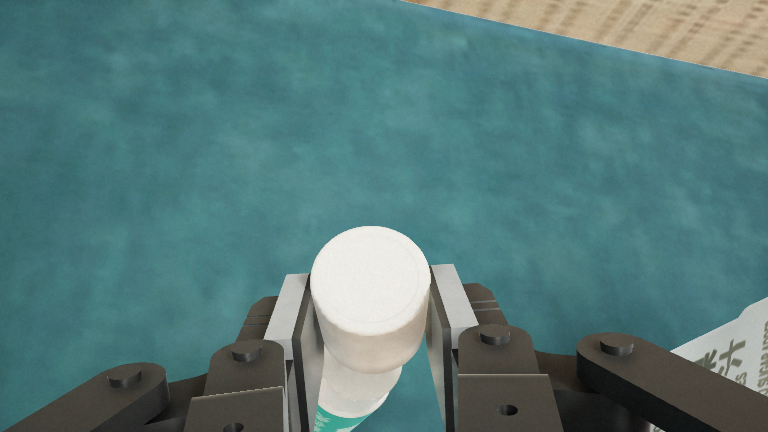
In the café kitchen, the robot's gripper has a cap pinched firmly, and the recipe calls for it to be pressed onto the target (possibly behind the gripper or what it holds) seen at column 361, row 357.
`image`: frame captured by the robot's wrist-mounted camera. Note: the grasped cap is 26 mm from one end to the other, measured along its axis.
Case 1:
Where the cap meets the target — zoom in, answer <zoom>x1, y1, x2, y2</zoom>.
<zoom>280, 232, 480, 432</zoom>
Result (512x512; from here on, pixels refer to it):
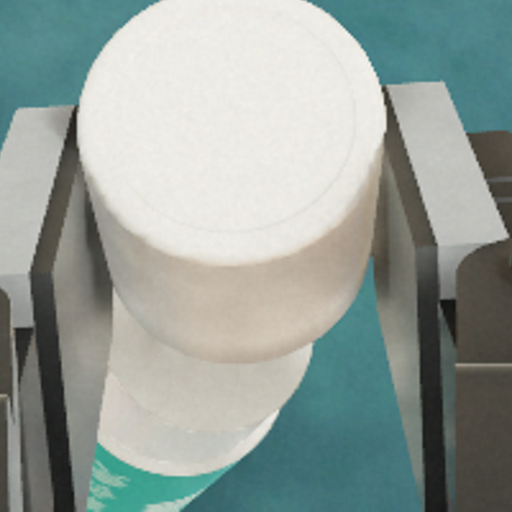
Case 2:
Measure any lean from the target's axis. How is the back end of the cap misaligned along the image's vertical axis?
Tilted up
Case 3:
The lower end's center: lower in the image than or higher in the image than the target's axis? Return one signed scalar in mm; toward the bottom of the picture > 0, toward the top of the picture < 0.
-4.8
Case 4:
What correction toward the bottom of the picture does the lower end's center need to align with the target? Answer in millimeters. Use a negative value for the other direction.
4.8
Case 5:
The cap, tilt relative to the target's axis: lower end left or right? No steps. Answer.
Right
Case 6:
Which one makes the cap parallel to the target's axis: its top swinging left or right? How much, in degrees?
Right, 14.9°
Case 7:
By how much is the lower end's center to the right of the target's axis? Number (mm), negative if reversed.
0.0
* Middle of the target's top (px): (207, 320)
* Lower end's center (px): (237, 233)
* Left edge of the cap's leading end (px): (103, 235)
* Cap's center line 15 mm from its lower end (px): (234, 169)
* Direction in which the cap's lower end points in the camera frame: [0.01, 0.51, 0.86]
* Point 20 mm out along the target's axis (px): (257, 257)
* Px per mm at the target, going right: 9.9
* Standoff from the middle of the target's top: 12.3 mm
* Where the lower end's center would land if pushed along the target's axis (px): (208, 273)
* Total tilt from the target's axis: 15.1°
